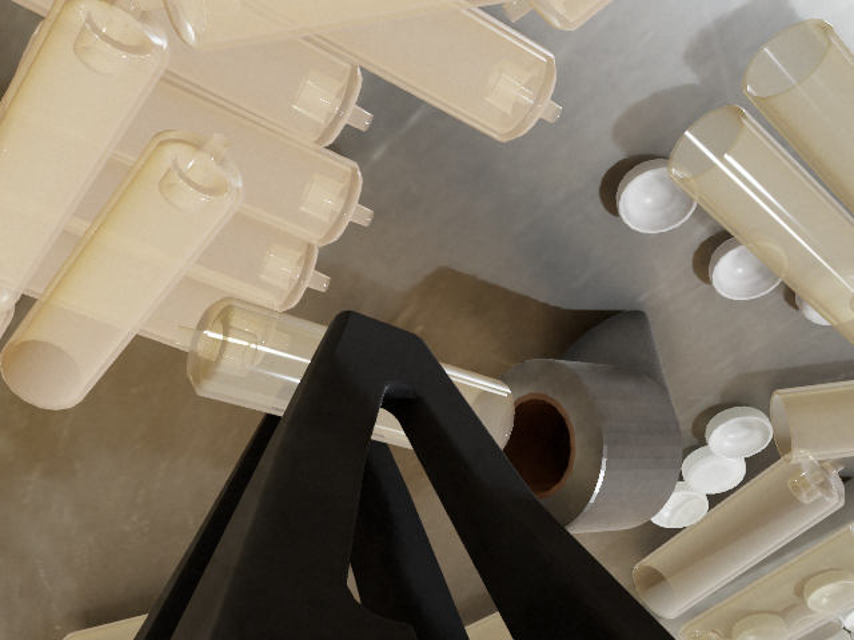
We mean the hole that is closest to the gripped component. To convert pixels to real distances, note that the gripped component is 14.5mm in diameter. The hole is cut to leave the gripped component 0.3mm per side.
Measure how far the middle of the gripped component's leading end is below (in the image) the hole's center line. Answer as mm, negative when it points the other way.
-3.5
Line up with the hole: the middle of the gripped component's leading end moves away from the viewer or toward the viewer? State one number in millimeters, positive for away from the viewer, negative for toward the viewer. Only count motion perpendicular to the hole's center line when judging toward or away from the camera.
-7.1
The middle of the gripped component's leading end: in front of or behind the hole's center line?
Behind
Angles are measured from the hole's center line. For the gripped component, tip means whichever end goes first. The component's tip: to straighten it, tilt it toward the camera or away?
Away, by 9°.
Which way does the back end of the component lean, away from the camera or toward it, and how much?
Away from the camera, 9 degrees.
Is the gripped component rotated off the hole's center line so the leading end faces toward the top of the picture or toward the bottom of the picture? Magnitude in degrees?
12° down
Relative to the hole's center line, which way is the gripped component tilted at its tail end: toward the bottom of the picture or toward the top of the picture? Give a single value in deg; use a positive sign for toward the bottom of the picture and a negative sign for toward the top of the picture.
-12
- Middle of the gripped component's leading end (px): (488, 423)
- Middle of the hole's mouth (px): (534, 445)
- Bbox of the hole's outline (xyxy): [501, 398, 570, 494]
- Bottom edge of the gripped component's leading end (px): (480, 467)
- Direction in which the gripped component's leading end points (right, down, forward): [0.83, 0.28, 0.49]
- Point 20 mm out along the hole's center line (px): (442, 444)
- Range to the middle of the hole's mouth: 15.8 cm
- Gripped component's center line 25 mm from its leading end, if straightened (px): (368, 419)
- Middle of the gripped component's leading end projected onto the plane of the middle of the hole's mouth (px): (502, 423)
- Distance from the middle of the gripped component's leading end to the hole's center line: 7.9 mm
